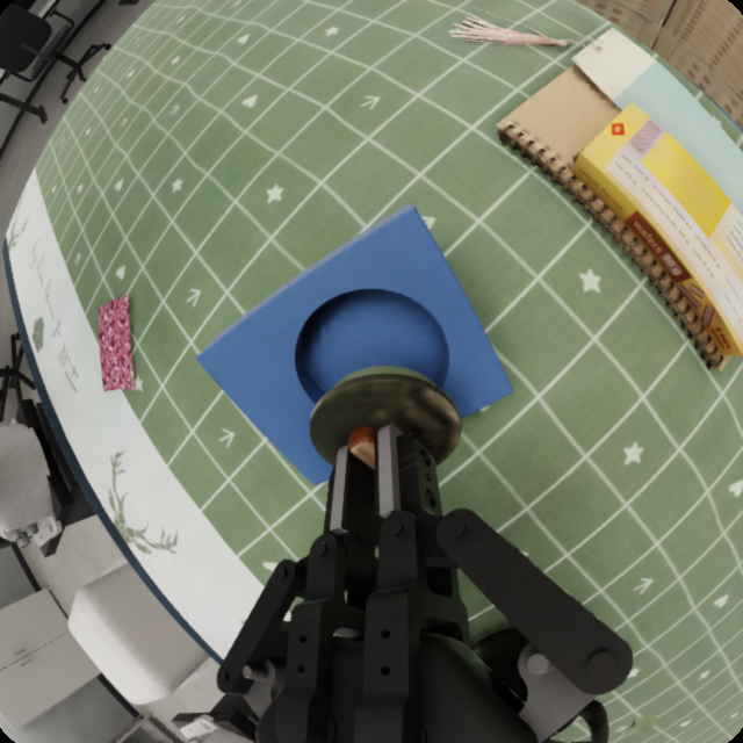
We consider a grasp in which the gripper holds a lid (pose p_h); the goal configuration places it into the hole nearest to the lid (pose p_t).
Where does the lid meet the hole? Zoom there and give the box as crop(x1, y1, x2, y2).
crop(210, 160, 590, 540)
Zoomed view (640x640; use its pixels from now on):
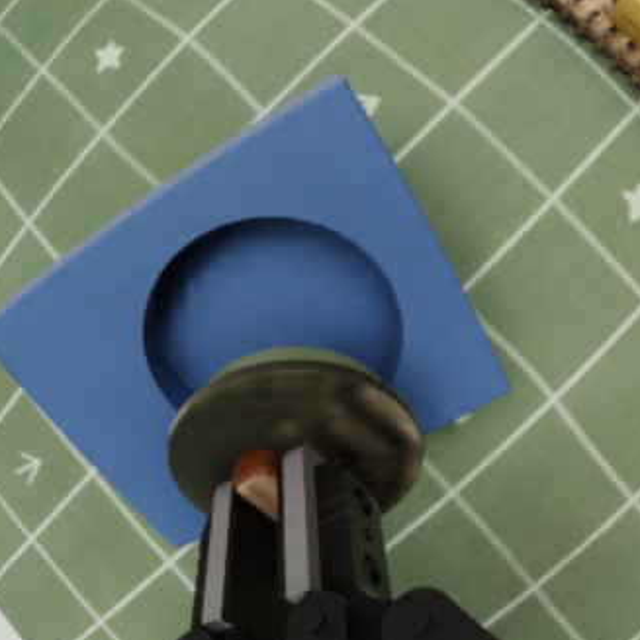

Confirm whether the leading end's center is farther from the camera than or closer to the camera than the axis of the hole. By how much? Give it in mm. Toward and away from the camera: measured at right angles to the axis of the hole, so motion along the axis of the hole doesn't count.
Farther, 18 mm

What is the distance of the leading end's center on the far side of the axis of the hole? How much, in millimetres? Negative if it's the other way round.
18

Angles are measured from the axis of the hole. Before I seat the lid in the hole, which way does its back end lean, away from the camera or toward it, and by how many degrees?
Away from the camera, by 10 degrees.

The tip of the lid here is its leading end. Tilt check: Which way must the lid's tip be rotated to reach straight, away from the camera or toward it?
The tip must be rotated 10° away from the camera.

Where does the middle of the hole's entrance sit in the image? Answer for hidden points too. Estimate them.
(272, 344)

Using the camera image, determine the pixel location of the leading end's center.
(295, 424)

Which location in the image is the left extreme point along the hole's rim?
(143, 344)

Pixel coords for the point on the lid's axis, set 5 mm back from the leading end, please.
(295, 439)

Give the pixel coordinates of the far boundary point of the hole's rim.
(273, 449)

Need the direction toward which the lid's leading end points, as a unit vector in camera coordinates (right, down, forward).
[0.02, -0.63, 0.78]

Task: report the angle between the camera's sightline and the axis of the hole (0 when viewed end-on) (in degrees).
28°

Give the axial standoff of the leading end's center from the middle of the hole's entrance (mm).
7 mm

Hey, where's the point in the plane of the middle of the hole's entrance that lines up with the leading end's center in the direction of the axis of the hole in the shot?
(294, 408)

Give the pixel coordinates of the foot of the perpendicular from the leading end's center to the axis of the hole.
(271, 359)
